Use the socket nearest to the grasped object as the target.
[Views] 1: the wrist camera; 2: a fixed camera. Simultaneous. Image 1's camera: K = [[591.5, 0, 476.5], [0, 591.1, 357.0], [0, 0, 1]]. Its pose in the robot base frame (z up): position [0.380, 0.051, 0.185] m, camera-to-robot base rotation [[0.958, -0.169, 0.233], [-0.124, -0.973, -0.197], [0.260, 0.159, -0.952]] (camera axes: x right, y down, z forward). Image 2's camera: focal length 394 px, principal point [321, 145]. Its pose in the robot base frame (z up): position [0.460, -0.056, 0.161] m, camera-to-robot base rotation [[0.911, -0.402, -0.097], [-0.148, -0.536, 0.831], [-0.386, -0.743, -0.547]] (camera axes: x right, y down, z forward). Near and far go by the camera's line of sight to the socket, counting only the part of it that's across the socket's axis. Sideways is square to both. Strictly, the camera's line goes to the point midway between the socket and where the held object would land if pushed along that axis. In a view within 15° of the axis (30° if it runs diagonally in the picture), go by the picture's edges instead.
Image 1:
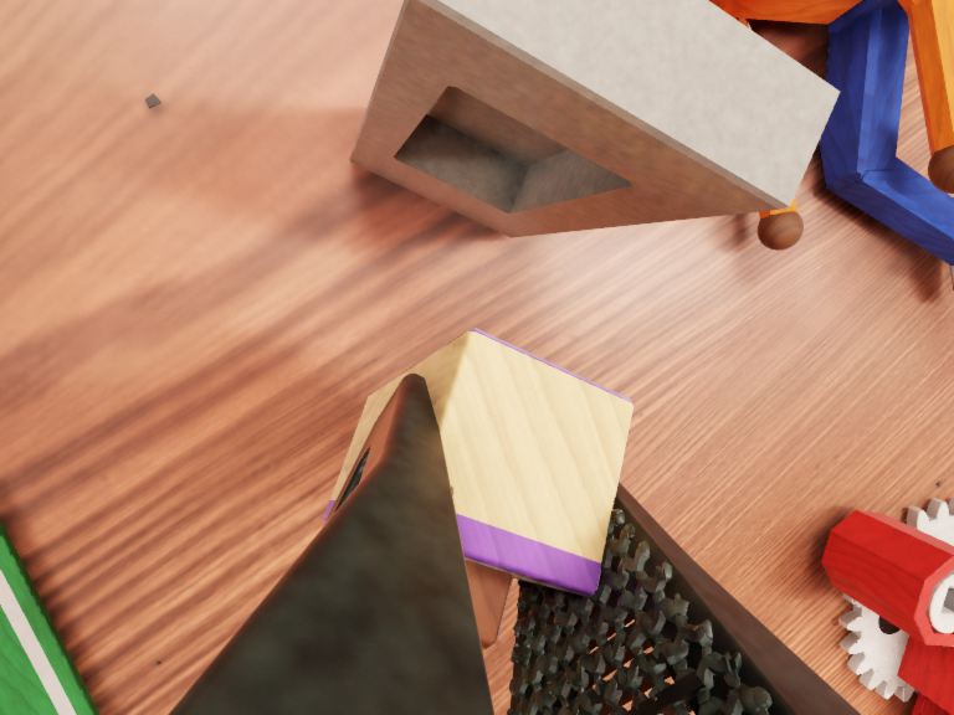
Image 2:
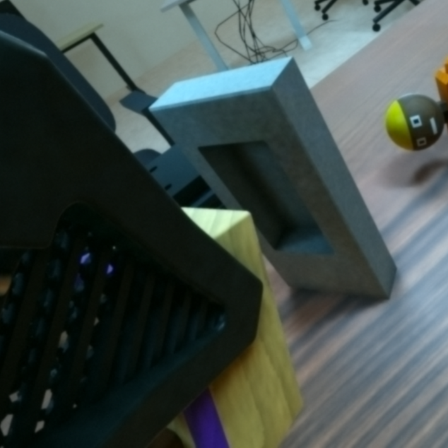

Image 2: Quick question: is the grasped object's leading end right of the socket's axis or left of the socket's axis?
Right

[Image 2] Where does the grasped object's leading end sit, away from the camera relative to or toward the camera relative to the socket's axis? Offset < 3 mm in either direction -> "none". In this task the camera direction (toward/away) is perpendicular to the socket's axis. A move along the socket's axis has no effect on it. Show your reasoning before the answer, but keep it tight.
Image 2: leading end at [239, 304], socket at [270, 204]
Image 1: leading end at [477, 395], socket at [488, 168]
Let g be the gap along the axis, d the offset away from image 2's camera, and s the offset to the right in image 2
s ≈ 6.6 mm
In image 2 it looks 29.9 mm out along the axis: 0.86 g + 0.51 d - 0.01 s = 29.9
In image 1 it looks 15.5 mm across the axis (right is positive): -0.83 d + 0.56 s = 15.5
Solving: g = 43.3 mm, d = -14.2 mm
Answer: Toward

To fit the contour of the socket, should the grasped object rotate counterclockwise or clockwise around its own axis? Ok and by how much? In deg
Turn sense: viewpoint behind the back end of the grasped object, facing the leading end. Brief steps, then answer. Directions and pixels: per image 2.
Across its leading end, its midline runs from [209, 207] to [265, 389]
Matched to the socket, that would run from [209, 207] to [265, 390]
So it's rolled about 0°
Answer: 0°

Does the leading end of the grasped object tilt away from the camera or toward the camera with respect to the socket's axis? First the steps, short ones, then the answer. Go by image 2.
If it were straight, the grasped object would be seen about 73° from end-on
It's seen about 58° from end-on
Its back end leans 73 - 58 = 15° toward the camera, so its leading end points away from the camera
Answer: Away

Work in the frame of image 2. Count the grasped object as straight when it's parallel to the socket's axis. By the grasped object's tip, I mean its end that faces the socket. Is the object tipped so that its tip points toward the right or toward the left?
Its tip points toward the right.

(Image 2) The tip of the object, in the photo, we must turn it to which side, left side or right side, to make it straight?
left
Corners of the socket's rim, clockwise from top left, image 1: [449, 83], [636, 184], [508, 214], [392, 157]
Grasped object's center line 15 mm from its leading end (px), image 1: [456, 466]
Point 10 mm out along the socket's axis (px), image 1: [469, 214]
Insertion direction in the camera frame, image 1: [0.38, -0.92, -0.05]
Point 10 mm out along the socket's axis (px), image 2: [259, 224]
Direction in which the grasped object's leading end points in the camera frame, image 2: [0.49, -0.32, 0.81]
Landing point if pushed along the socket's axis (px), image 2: [295, 194]
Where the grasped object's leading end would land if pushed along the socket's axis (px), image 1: [560, 197]
